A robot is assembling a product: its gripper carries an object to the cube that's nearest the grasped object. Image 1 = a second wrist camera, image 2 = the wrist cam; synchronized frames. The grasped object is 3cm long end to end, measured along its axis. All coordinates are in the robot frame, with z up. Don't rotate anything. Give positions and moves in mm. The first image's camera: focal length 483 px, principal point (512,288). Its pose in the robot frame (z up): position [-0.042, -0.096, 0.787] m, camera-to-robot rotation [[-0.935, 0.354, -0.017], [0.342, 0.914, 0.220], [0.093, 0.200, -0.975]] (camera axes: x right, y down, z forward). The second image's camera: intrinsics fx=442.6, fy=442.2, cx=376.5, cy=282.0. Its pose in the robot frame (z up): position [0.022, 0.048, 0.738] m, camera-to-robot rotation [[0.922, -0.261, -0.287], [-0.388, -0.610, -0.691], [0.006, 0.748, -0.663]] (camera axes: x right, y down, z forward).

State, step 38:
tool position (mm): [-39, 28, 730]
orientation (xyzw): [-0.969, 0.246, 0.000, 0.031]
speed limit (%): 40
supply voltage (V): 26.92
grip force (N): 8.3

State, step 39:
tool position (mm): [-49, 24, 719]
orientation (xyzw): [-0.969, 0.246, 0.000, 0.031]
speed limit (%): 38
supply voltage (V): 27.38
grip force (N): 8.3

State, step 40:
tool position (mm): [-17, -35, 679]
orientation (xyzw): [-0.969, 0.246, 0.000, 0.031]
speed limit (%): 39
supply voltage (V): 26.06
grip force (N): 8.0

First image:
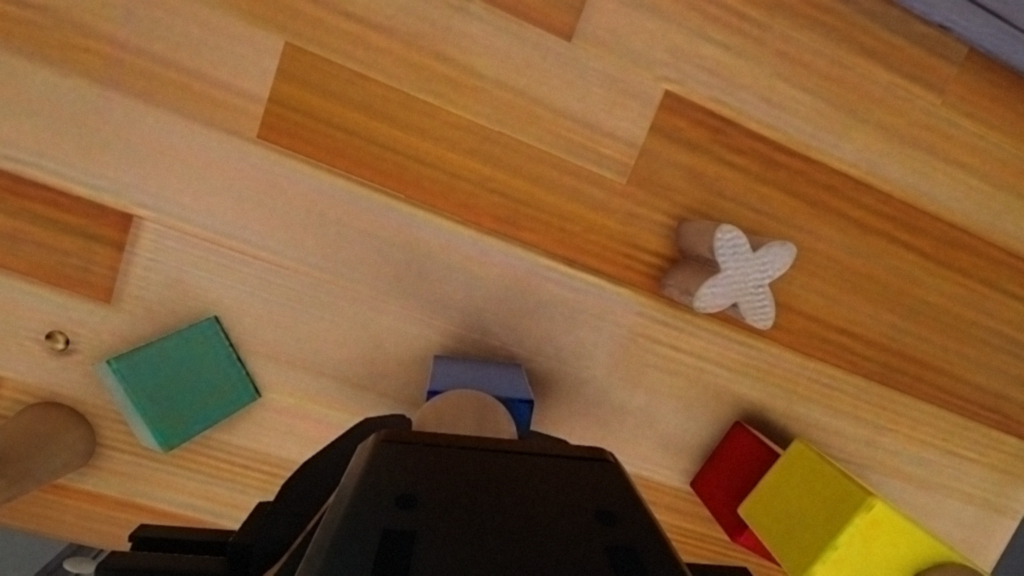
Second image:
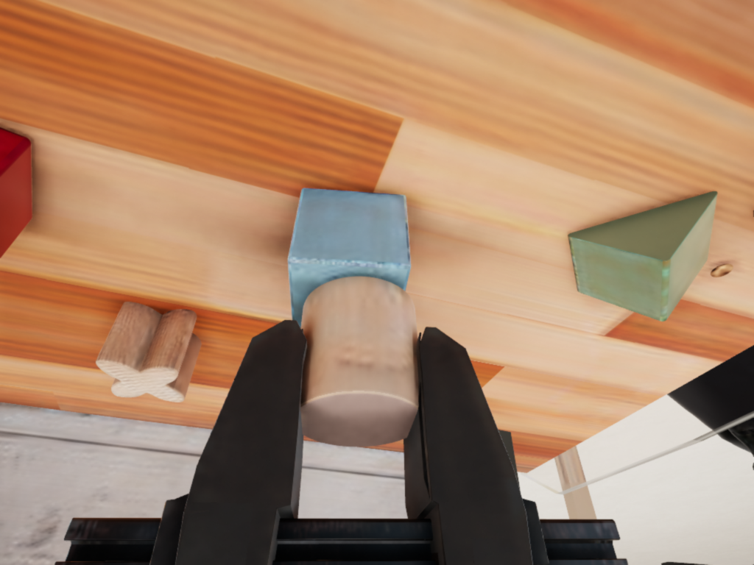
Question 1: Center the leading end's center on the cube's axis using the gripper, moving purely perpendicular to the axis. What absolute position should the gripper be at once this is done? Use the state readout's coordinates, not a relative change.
[-19, -31, 679]
